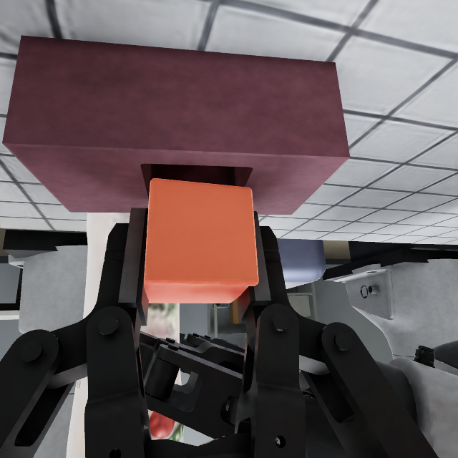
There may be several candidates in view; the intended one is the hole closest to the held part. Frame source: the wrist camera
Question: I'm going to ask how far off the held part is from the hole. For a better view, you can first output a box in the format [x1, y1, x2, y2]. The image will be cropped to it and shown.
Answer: [70, 130, 270, 330]
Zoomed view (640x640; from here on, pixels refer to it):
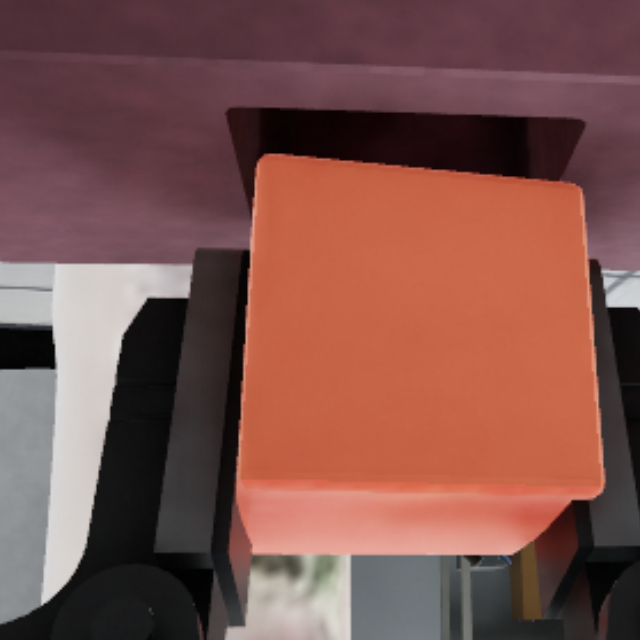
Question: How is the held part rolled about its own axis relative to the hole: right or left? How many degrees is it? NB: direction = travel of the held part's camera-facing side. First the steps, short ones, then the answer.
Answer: Across its leading end, its midline runs from (251,226) to (540,250)
Matched to the hole, that would run from (252,234) to (544,242)
So it's rolled about 7° right
Answer: Right, 7 degrees
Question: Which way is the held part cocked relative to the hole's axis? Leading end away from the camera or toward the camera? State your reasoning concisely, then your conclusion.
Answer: If it were straight, the held part would be seen about 69° from end-on
It's seen about 63° from end-on
Its back end leans 69 - 63 = 6° toward the camera, so its leading end points away from the camera
Answer: Away
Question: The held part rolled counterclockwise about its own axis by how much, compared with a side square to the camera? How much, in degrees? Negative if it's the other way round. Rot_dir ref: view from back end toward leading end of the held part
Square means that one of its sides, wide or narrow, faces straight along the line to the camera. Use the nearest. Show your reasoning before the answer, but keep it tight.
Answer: Across its leading end, its midline runs from (251,226) to (540,250)
Square to the camera, that would run from (253,237) to (545,240)
So it's rolled about 9° clockwise
Answer: -9
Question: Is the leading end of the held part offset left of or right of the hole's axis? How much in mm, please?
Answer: Left, 0.2 mm
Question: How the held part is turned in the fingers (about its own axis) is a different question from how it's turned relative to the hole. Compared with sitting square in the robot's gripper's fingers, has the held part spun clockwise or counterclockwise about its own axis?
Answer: Clockwise
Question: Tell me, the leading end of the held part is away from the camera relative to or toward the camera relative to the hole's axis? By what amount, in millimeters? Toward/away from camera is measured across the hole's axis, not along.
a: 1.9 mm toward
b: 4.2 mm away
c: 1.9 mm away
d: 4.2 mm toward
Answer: a
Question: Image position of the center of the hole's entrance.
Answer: (402,185)
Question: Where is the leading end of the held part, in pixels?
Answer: (401,238)
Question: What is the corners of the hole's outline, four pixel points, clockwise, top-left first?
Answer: (223,106), (589,118), (530,242), (256,238)
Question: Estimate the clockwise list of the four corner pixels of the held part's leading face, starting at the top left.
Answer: (258,147), (586,180), (505,305), (247,287)
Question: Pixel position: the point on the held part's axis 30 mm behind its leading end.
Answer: (401,482)
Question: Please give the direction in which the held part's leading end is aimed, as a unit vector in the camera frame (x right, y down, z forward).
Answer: [-0.04, -0.92, 0.38]
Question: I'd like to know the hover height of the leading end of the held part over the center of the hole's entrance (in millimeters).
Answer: 7.8 mm
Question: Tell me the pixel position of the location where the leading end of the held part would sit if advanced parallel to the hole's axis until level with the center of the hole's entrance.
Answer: (400,179)
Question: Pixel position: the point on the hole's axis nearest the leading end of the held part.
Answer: (403,244)
